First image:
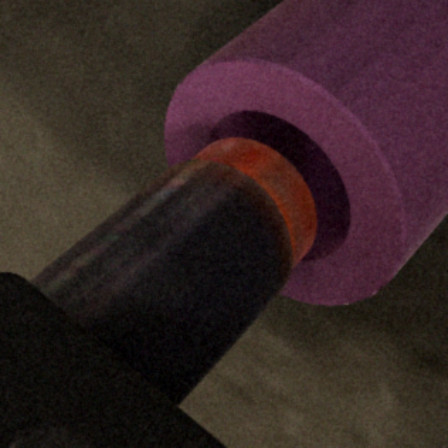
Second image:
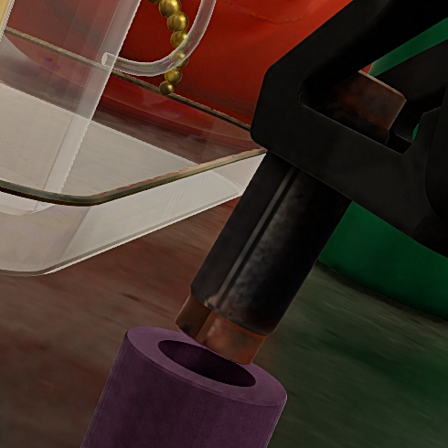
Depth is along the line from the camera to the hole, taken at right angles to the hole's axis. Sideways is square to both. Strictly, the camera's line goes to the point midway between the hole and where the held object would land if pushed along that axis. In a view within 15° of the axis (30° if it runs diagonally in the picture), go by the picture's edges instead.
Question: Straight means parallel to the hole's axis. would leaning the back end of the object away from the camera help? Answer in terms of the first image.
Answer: yes

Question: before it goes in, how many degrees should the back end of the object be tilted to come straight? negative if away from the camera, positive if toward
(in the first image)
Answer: -9°

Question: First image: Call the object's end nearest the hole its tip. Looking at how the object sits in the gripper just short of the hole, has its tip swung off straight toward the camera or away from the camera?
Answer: Its tip has swung 9° away from the camera.
